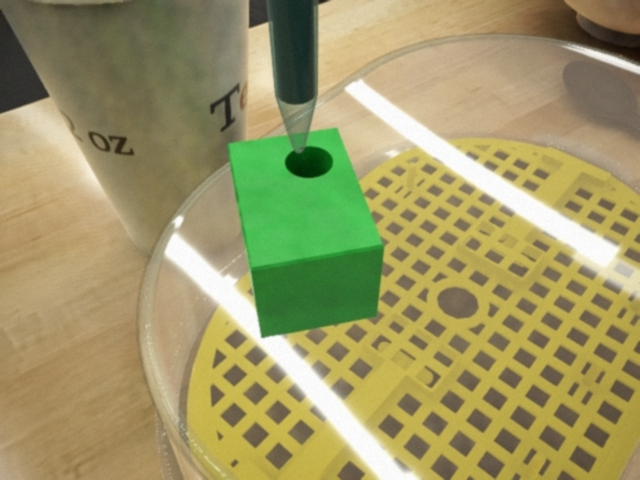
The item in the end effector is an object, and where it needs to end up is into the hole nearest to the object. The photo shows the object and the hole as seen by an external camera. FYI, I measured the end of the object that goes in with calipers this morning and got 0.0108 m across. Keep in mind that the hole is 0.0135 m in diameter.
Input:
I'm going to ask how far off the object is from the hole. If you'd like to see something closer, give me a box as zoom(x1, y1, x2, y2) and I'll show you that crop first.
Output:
zoom(160, 0, 370, 210)
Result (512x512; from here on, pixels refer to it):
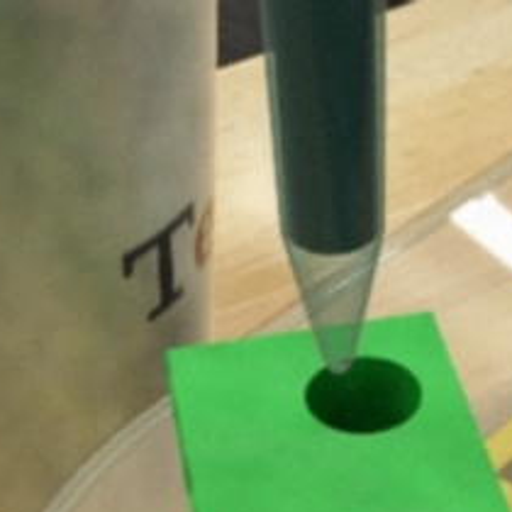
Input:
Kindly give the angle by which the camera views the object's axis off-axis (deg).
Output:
51 degrees
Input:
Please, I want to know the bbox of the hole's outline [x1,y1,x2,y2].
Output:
[304, 356, 421, 433]
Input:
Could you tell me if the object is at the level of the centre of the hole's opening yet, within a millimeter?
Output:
no
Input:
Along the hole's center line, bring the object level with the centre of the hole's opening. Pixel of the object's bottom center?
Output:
x=340, y=412
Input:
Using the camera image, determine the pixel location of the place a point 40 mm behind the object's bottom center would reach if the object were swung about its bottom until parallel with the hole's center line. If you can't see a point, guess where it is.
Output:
x=322, y=19
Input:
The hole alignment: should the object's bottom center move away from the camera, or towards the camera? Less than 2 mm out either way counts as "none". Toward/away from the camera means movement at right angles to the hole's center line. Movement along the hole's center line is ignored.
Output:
away
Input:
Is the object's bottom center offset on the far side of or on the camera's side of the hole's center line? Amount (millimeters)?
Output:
camera's side, 2.9 mm
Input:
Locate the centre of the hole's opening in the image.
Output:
x=363, y=394
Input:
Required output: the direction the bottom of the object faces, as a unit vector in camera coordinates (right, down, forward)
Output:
[0.00, 0.67, 0.74]
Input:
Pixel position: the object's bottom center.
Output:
x=338, y=367
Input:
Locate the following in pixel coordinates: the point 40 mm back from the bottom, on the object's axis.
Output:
x=324, y=18
